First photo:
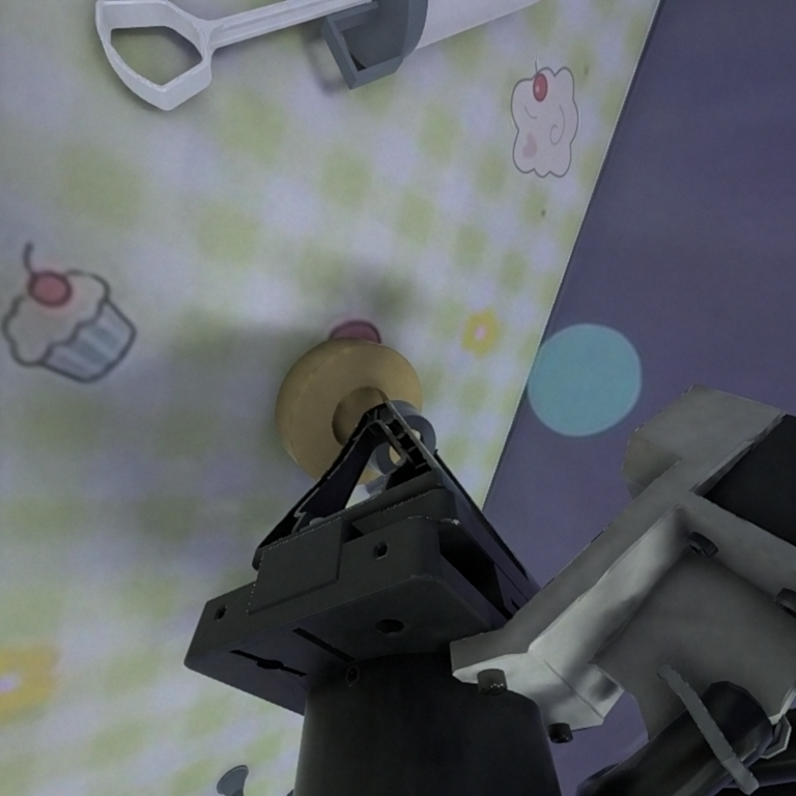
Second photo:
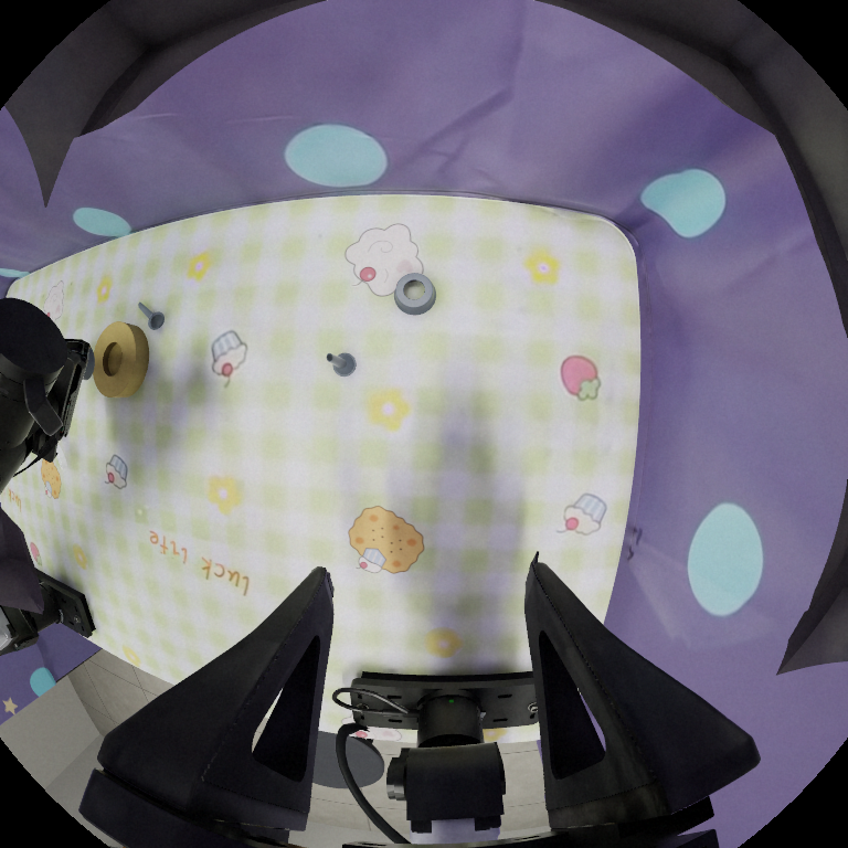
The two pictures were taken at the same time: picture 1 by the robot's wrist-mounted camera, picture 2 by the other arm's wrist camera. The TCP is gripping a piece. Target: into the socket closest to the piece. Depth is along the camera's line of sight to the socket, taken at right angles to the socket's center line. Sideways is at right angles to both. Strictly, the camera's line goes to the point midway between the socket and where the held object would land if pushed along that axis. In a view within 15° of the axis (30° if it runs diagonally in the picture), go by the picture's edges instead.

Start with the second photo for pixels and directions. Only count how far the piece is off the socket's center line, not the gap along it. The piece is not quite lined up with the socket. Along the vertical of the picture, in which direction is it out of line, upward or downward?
Downward
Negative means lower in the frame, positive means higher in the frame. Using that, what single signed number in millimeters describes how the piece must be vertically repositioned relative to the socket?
+6.7 mm
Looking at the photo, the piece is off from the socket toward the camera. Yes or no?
No
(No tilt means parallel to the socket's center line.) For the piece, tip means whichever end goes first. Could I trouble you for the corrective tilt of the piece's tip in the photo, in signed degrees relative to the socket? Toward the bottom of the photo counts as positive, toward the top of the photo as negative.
+7°
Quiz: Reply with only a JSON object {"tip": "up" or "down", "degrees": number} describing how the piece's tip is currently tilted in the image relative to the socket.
{"tip": "up", "degrees": 7}
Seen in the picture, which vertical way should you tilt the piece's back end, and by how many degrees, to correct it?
Up, 7°
